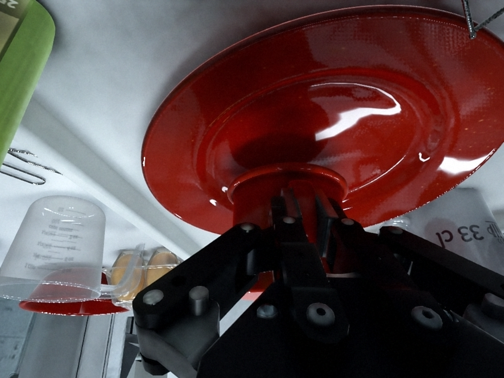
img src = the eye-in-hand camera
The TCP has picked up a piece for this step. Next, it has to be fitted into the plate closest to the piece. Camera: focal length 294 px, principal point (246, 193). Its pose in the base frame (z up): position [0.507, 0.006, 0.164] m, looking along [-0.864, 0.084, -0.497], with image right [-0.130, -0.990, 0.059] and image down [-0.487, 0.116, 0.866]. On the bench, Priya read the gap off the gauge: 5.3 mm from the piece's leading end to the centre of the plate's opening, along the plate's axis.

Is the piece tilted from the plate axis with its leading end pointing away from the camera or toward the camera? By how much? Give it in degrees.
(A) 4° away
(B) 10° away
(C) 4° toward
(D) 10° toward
C
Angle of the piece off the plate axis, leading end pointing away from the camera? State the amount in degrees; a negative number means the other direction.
-4
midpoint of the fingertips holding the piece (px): (298, 204)
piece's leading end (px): (286, 190)
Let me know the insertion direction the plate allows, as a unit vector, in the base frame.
[0.00, 0.00, -1.00]
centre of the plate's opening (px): (319, 179)
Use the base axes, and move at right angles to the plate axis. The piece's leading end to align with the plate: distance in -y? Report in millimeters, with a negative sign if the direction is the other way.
26
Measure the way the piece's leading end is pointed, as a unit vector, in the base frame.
[0.08, -0.10, -0.99]
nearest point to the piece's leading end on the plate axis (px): (320, 185)
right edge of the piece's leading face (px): (346, 185)
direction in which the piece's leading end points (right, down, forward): [0.03, -0.91, 0.41]
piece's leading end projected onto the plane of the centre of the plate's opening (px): (285, 184)
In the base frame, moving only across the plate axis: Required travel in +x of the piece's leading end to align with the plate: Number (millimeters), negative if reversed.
1
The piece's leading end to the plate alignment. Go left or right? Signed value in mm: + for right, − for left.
26
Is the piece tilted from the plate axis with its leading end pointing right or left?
right
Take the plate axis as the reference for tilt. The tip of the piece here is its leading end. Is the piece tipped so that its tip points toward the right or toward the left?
Its tip points toward the right.
